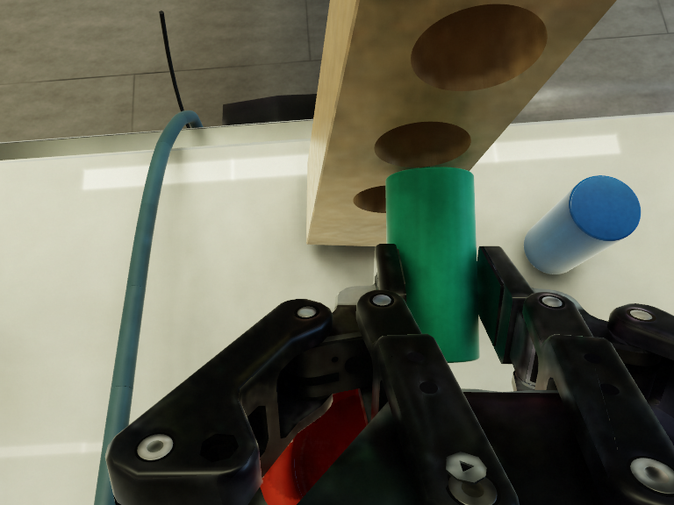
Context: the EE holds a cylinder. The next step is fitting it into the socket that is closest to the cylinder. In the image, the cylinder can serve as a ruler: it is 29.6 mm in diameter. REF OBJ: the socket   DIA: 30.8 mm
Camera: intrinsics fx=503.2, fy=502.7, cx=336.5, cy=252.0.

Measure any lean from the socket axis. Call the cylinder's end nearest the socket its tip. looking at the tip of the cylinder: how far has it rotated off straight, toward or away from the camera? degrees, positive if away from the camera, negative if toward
-10.5°
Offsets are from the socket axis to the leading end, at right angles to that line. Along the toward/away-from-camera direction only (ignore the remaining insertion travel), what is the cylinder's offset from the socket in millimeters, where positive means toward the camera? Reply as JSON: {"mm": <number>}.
{"mm": -11.6}
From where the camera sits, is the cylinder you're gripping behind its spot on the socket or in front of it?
Behind
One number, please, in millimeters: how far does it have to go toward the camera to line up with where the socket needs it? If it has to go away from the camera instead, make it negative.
+11.6 mm
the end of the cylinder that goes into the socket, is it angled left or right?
right
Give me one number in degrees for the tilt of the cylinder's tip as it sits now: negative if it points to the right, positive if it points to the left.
-1.9°
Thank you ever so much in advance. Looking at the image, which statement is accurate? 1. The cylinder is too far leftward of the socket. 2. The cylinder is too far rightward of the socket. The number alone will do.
2
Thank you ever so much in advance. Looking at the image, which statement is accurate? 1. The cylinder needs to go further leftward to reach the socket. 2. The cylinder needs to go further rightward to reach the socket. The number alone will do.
1
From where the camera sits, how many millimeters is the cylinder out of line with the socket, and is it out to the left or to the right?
1.8 mm, to the right
